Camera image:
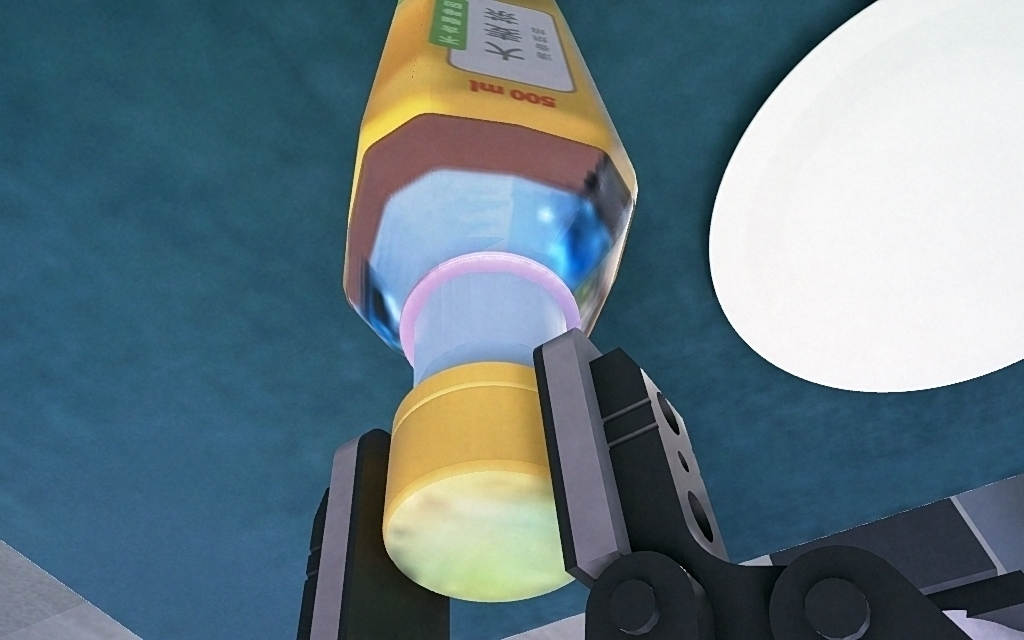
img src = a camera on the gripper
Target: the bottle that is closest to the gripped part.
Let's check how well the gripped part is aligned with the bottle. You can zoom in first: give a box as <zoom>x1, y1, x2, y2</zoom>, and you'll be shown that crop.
<zoom>290, 280, 620, 610</zoom>
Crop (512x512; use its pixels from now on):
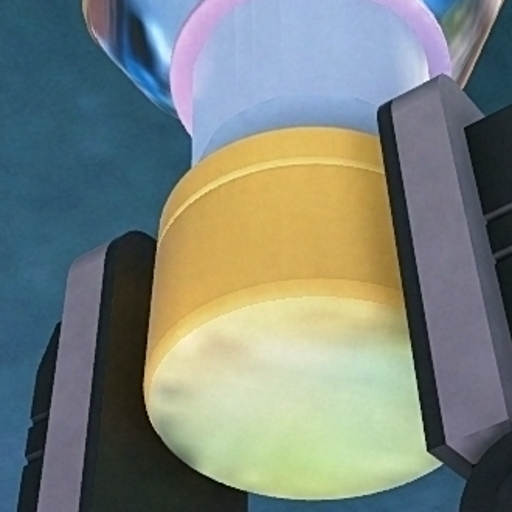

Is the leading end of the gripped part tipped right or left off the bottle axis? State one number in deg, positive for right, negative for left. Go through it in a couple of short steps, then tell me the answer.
Leading end at (313, 239)
20 mm back along its center line: (313, 401)
If it were straight, that would be at (317, 395)
The difference has a component of 3.6 px left
At about 11.03 px/mm, that's 3.6 / 11.03 = 0.3 mm
Its tail end leans asin(0.3 / 20) = 1° that way, so its leading end points right
Final answer: 1

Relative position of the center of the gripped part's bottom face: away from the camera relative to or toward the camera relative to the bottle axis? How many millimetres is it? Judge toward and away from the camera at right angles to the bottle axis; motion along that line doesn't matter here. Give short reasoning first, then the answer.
Leading end at (313, 239), bottle at (316, 191)
Gap along the axis ≈ 5.0 mm
Pushed straight on, it lands at (312, 206)
Its miss has a component of 14.7 px away from the camera
Scale that way ≈ 6.9 px/mm
Offset = 14.7 / 6.9 = 2.1 mm
Final answer: 2.1 mm away

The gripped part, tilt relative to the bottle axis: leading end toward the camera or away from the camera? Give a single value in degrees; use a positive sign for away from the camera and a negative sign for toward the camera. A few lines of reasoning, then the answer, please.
Leading end at (313, 239)
20 mm back along its center line: (313, 401)
If it were straight, that would be at (317, 395)
The difference has a component of 6.1 px away from the camera
At about 7.08 px/mm, that's 6.1 / 7.08 = 0.9 mm
Its tail end leans asin(0.9 / 20) = 3° that way, so its leading end points toward the camera
Final answer: -3

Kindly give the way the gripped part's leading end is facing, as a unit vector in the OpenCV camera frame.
[-0.02, -0.62, 0.79]
